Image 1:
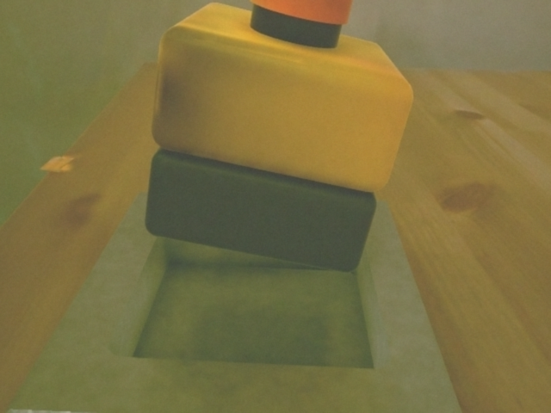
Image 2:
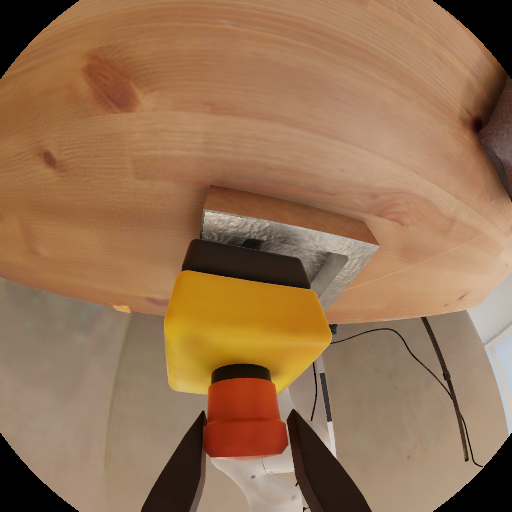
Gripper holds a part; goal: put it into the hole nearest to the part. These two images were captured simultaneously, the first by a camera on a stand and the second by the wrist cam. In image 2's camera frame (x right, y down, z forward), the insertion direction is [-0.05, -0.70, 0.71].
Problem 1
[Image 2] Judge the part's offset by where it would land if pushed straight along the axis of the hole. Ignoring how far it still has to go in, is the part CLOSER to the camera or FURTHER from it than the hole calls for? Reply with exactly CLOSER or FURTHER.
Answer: CLOSER

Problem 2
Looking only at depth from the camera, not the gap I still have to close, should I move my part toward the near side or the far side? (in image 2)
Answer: Toward the far side.

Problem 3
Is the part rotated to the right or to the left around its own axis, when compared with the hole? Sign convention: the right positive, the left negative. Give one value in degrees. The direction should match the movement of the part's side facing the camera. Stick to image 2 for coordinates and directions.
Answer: 0.9

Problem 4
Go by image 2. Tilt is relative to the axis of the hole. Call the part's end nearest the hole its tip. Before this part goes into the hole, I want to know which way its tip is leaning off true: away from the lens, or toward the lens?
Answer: Away from the lens

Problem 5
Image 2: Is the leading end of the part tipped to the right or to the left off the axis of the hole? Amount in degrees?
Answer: Left, 1.1°

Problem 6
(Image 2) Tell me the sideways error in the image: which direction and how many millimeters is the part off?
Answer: Left, 34 mm

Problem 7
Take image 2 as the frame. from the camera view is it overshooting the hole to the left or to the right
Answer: to the left

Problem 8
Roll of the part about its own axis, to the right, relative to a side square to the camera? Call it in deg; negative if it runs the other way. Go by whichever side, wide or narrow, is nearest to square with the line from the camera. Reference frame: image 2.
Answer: 11.8
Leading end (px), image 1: [258, 211]
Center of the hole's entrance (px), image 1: [256, 279]
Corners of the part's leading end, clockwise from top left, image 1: [185, 162], [341, 192], [356, 277], [142, 237]
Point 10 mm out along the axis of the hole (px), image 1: [257, 253]
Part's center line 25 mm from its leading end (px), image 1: [270, 150]
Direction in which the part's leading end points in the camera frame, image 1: [-0.19, 0.89, 0.41]
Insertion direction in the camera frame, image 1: [-0.03, 0.90, 0.45]
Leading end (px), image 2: [237, 287]
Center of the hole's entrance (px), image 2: [283, 284]
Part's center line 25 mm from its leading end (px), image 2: [237, 315]
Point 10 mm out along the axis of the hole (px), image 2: [285, 294]
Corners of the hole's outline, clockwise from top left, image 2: [244, 236], [351, 256], [307, 312], [224, 305]
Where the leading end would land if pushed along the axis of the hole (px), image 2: [237, 279]
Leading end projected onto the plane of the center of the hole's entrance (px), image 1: [258, 227]

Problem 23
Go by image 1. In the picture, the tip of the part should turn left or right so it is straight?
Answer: right

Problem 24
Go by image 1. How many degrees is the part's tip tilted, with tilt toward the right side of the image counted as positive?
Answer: -9.3°
